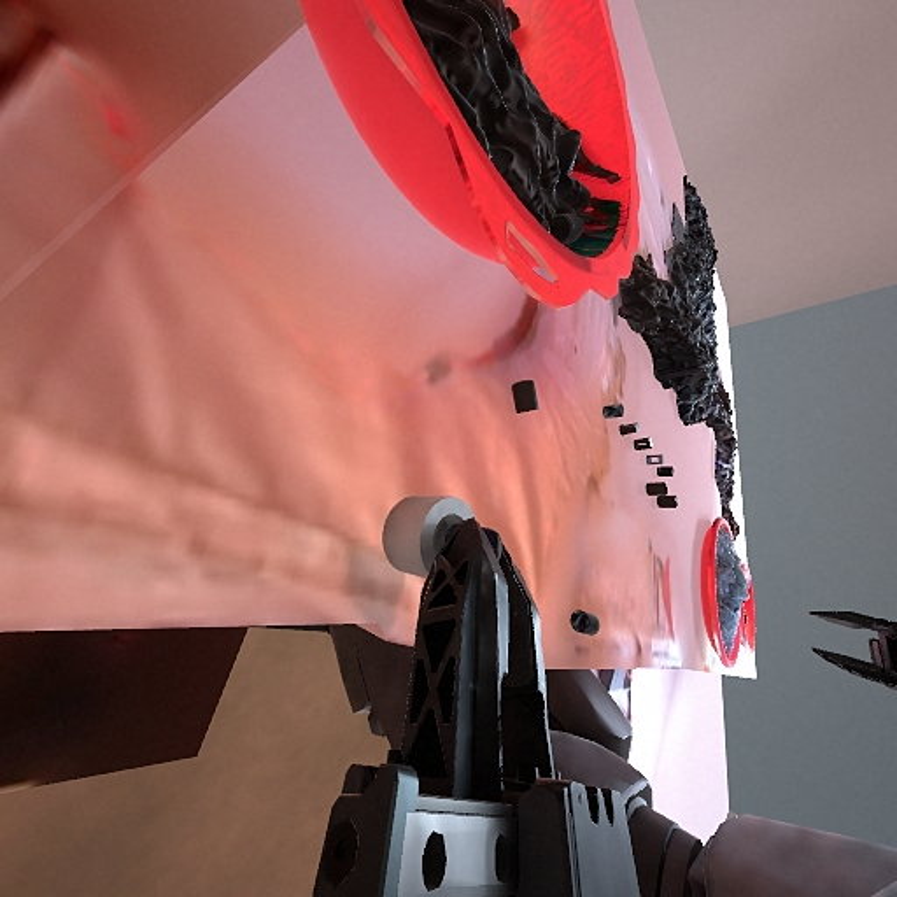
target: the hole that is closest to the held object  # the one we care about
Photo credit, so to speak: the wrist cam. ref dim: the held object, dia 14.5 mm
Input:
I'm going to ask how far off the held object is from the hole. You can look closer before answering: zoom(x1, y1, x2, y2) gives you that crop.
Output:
zoom(390, 440, 570, 620)
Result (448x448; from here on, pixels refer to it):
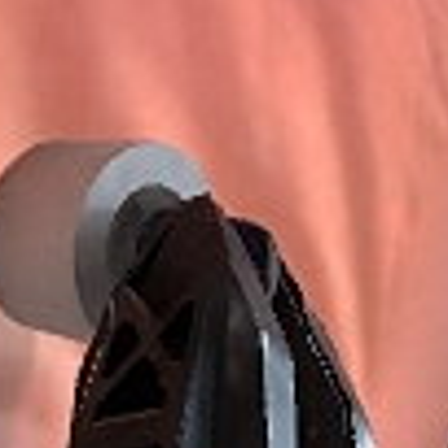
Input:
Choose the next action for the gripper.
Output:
Tilt the held object's rear end 3° toward the top of the picture, pivoting on its leading end. Move the held object 2.2 mm toward the viewer. Then guide it straight in.
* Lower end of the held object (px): (166, 251)
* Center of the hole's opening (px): (152, 246)
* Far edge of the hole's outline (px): (194, 252)
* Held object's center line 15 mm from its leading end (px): (235, 266)
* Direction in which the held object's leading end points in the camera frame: [-0.69, 0.03, 0.72]
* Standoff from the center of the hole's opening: 1.2 mm
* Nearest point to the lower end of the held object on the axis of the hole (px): (157, 246)
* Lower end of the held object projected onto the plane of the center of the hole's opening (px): (161, 250)
